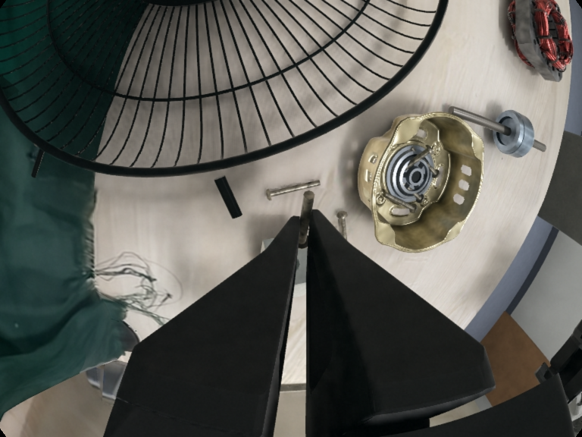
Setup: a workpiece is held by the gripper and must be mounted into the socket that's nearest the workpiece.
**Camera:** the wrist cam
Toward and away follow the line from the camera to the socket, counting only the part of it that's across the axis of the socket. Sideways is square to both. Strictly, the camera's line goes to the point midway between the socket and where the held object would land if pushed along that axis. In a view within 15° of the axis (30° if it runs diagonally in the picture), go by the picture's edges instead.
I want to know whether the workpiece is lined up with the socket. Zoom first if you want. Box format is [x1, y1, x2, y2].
[250, 200, 360, 310]
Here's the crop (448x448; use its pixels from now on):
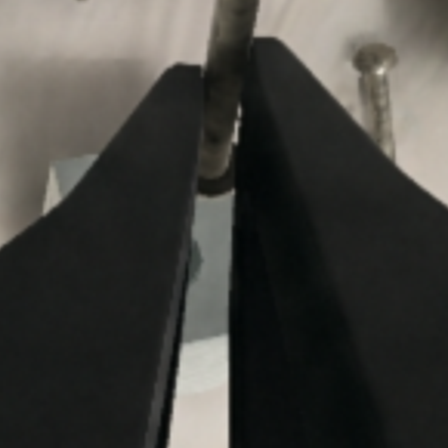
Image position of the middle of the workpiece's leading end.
(207, 175)
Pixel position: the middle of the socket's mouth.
(163, 258)
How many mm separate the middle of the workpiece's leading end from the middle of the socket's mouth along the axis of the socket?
31.9 mm
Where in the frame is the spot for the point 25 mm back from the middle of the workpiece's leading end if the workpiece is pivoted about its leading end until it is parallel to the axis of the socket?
(270, 47)
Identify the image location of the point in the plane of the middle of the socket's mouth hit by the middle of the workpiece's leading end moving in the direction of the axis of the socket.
(156, 278)
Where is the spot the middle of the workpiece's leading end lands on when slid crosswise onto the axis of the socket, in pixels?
(216, 151)
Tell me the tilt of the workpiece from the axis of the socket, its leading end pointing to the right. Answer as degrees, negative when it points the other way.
+8
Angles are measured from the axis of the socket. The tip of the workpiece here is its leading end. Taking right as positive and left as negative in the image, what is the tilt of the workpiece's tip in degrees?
8°
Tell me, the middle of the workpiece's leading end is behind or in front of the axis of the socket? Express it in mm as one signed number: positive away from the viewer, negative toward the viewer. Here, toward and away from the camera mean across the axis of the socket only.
-3.1
